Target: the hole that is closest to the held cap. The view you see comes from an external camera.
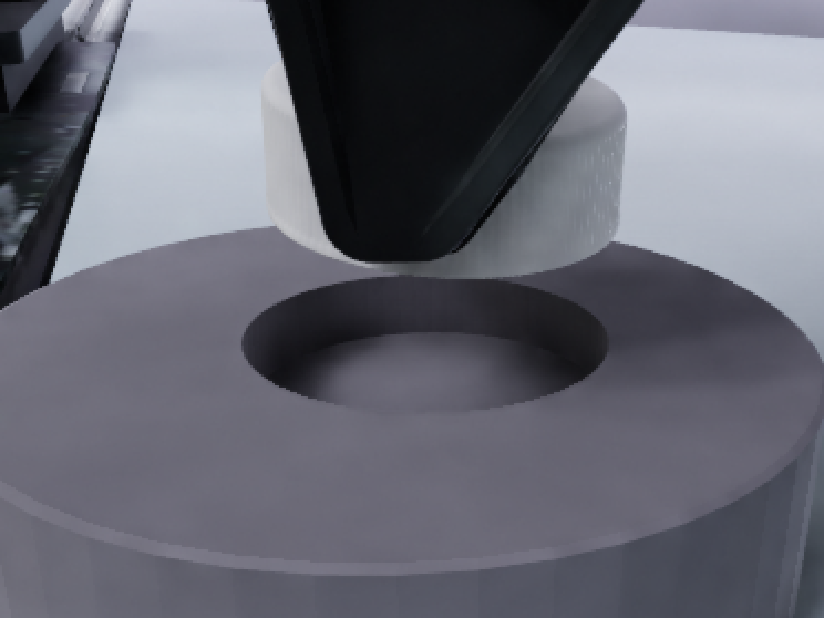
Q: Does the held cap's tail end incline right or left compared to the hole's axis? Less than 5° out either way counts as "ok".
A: ok
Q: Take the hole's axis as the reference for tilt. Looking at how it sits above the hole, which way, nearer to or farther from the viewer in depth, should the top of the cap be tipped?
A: Away from the viewer
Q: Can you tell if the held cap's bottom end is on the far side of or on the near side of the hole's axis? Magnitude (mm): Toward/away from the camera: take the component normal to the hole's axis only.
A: near side, 0.6 mm
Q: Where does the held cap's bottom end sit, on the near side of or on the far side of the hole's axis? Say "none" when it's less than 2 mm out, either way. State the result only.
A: none
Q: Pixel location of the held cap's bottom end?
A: [451, 206]
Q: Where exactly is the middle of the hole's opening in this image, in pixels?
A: [434, 333]
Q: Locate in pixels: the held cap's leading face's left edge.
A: [268, 198]
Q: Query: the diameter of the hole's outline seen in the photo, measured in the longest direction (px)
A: 365 px
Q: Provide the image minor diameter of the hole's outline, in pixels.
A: 138 px
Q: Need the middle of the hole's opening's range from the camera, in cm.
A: 14.6 cm
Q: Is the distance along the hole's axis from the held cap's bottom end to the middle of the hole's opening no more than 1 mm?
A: no
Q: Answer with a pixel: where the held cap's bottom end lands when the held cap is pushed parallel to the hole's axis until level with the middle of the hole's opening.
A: [451, 335]
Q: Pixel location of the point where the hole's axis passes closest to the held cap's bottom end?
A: [433, 204]
